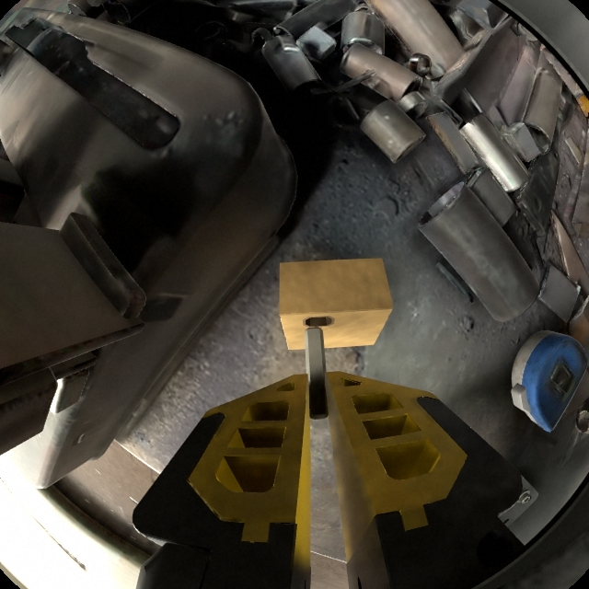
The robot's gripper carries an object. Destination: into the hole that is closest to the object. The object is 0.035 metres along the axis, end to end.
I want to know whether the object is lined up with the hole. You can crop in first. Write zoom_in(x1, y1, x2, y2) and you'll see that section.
zoom_in(250, 310, 360, 420)
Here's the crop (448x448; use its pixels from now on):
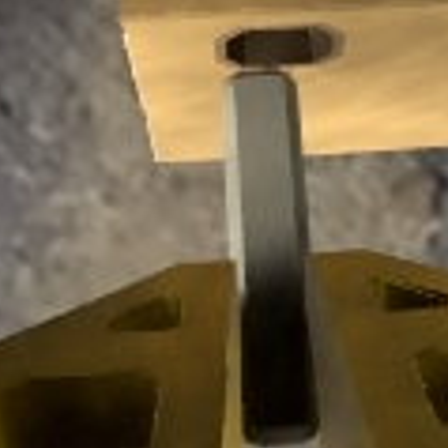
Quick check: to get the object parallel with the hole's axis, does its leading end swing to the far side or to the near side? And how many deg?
near side, 2 deg
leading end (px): [257, 75]
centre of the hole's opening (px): [279, 47]
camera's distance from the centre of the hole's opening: 10.9 cm
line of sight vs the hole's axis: 65 deg
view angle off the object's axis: 65 deg
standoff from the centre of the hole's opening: 3 mm
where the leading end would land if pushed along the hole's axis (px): [256, 51]
